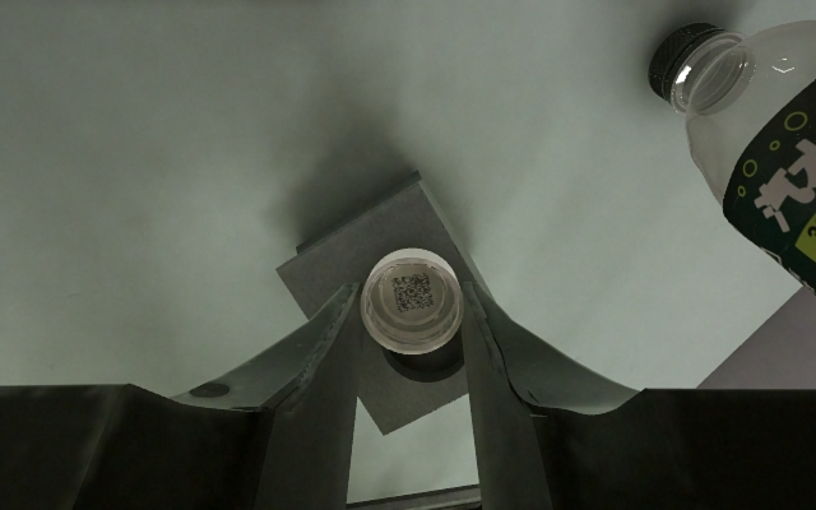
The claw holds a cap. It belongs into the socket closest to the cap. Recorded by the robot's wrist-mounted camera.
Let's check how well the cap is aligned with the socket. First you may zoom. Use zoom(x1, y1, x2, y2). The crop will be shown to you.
zoom(190, 110, 590, 510)
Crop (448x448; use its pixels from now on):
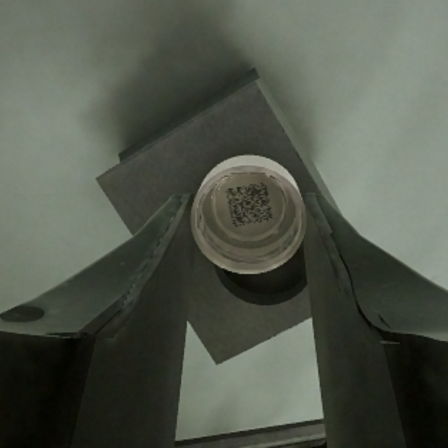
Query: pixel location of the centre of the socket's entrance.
(263,257)
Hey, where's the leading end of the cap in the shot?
(249,203)
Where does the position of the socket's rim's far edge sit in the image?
(255,304)
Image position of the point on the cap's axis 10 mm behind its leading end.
(248,215)
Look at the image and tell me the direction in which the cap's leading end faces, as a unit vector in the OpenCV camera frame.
[0.03, -0.26, 0.96]
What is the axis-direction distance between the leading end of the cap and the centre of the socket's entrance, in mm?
19 mm
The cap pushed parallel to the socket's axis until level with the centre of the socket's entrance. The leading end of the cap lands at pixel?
(253,187)
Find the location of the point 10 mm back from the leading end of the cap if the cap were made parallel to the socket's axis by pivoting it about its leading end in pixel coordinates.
(246,213)
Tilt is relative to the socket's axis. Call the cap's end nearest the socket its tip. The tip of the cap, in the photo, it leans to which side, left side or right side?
left
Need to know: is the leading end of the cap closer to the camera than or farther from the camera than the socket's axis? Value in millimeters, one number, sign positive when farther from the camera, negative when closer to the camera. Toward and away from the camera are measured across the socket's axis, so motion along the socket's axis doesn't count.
-23
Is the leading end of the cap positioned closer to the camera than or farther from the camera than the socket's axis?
closer
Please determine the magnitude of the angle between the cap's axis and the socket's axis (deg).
5 deg
